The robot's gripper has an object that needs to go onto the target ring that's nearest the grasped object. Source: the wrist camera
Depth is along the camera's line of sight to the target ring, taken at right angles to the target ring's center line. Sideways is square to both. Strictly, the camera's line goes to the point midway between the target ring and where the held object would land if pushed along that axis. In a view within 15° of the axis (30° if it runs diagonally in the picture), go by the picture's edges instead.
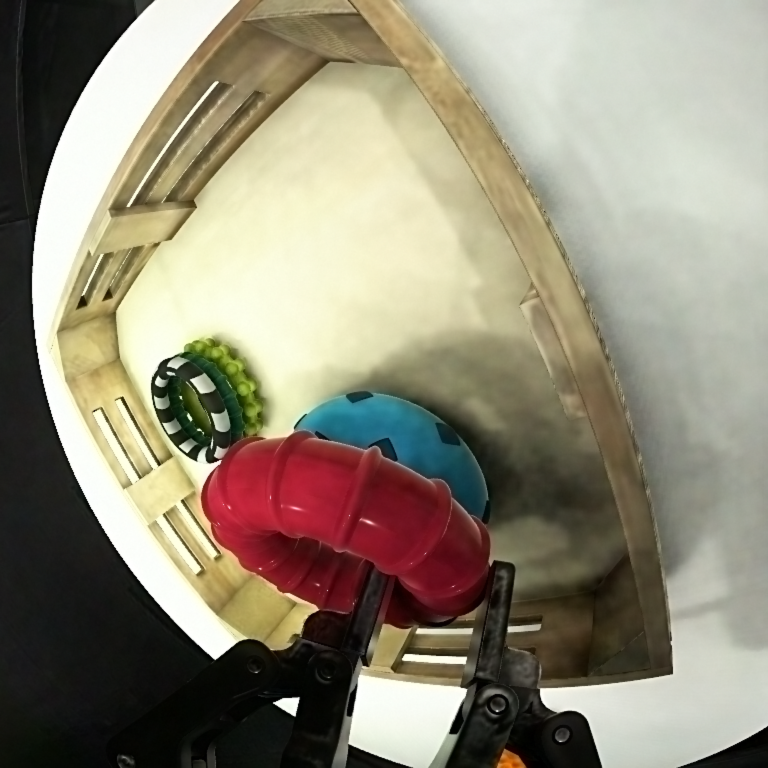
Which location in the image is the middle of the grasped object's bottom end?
[355, 513]
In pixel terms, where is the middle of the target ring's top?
[365, 516]
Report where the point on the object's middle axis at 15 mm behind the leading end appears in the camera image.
[340, 551]
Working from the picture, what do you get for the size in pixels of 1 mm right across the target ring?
2.4
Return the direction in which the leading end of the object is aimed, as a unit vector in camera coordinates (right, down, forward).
[0.28, -0.63, 0.72]
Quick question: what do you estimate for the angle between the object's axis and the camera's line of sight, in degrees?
63
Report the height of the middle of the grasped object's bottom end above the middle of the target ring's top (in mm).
21.5
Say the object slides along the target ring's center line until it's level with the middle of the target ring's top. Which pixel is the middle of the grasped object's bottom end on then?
[381, 479]
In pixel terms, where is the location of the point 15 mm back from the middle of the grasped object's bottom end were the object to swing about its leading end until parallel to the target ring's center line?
[332, 542]
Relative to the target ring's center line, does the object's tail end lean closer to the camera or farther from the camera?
farther
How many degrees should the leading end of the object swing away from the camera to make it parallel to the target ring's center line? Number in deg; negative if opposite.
+11
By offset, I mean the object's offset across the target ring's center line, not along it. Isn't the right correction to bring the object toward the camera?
No
